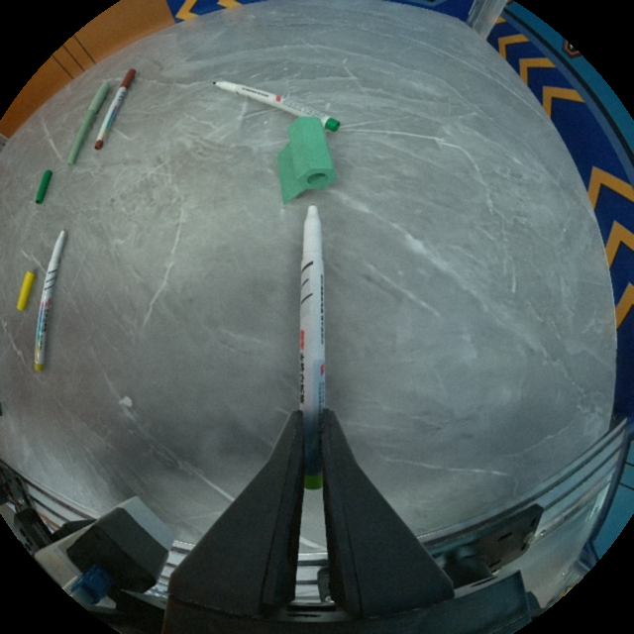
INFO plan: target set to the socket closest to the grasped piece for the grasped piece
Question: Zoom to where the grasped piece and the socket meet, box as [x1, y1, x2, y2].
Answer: [230, 150, 350, 270]
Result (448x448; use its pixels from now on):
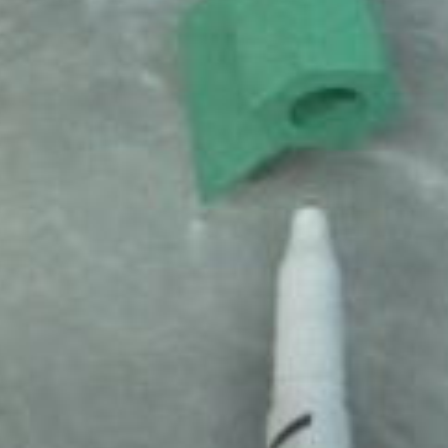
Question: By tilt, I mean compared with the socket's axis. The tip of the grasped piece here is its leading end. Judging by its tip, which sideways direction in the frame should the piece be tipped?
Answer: Left
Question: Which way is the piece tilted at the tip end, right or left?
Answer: Right
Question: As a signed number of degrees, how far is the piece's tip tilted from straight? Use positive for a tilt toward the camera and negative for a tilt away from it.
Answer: -8°
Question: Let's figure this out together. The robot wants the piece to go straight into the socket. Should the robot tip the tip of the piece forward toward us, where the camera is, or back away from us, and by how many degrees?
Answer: Forward toward us, 8 degrees.
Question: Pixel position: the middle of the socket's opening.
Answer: (327, 110)
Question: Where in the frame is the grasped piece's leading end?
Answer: (310, 202)
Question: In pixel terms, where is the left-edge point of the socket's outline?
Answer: (288, 117)
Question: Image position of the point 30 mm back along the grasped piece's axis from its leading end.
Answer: (308, 398)
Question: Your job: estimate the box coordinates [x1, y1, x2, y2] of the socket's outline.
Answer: [288, 87, 366, 131]
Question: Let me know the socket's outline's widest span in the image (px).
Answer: 79 px
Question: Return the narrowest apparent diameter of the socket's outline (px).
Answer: 42 px
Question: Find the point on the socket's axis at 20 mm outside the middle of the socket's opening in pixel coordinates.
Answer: (352, 227)
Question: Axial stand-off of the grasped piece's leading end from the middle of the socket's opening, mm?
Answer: 15.7 mm
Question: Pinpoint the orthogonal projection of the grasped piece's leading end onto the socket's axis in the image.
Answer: (347, 200)
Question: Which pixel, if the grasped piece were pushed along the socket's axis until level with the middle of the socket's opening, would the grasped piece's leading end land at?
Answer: (292, 111)
